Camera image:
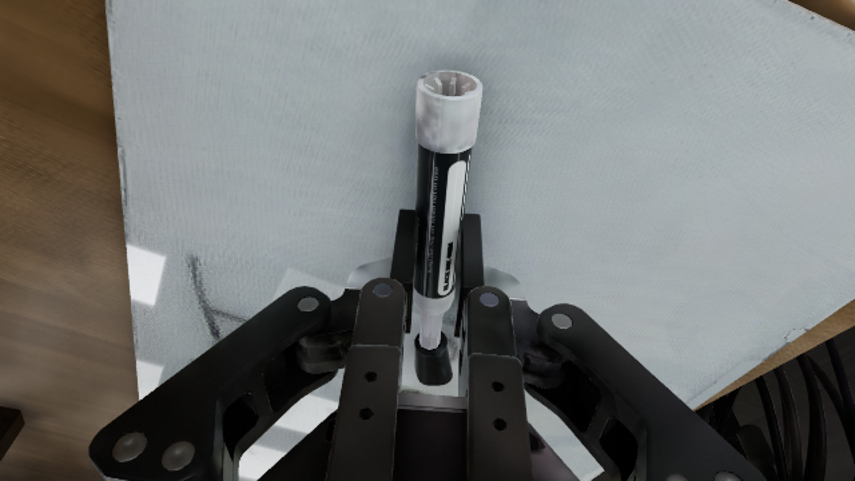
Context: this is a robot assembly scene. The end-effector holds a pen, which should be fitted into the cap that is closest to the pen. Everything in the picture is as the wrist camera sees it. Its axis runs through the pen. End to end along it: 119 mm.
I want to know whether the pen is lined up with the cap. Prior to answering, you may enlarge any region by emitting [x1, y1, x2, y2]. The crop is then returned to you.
[360, 280, 500, 420]
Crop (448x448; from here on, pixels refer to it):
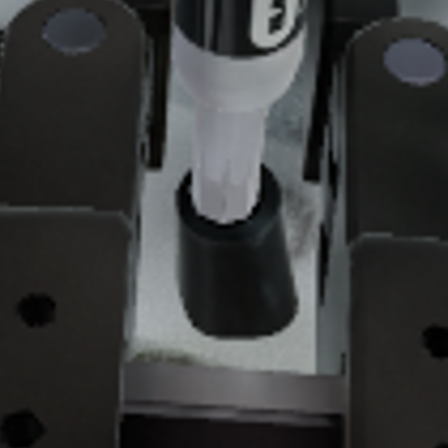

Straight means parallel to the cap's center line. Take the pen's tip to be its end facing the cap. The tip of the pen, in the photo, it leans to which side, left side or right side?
left

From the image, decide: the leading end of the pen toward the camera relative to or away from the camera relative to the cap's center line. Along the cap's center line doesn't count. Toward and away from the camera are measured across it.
toward

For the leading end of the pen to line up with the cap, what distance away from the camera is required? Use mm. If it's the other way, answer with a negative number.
7

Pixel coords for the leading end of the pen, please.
(224, 195)

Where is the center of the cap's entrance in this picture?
(228, 196)

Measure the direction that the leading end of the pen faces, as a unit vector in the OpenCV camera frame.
[-0.04, 0.73, 0.68]

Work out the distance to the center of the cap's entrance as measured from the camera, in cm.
23.5 cm

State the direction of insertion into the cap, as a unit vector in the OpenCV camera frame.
[0.06, 0.74, 0.67]

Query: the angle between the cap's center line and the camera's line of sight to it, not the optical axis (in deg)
36°

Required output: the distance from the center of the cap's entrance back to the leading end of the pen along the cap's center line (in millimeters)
10 mm

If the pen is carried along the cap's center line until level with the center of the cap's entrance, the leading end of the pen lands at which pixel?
(228, 238)

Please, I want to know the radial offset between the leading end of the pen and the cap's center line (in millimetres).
7 mm
